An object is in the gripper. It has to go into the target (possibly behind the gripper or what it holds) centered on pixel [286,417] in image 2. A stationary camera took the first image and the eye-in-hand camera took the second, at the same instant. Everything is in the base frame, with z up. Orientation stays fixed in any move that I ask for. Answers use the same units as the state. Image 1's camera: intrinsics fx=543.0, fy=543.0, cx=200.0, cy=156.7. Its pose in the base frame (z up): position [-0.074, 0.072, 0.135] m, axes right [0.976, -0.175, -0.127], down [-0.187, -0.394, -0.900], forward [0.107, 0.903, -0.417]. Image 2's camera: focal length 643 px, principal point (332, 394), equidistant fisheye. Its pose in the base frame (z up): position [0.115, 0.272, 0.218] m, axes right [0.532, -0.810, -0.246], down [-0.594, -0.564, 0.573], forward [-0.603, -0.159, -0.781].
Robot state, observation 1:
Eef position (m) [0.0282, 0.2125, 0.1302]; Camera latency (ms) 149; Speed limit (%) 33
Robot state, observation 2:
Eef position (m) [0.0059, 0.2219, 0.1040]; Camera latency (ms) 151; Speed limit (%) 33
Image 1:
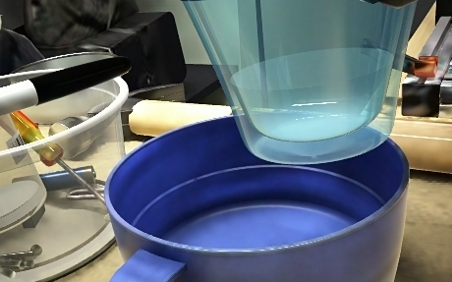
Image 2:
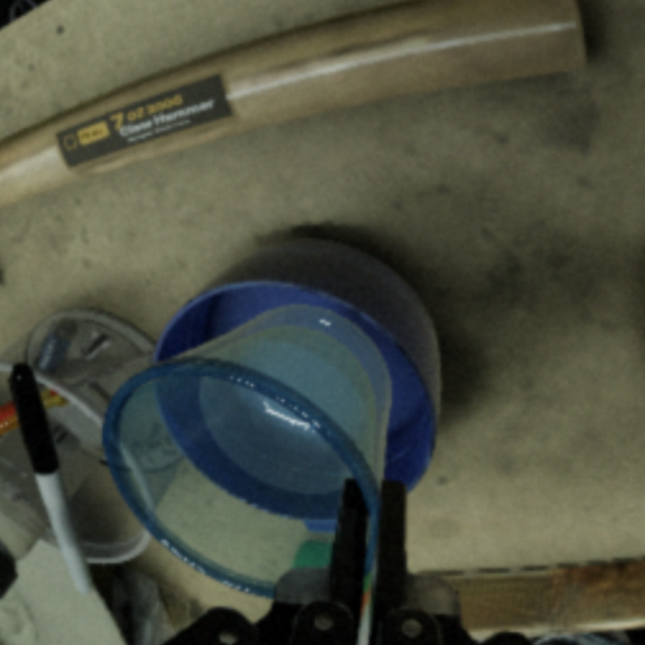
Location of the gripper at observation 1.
[0.0282, 0.2125, 0.1302]
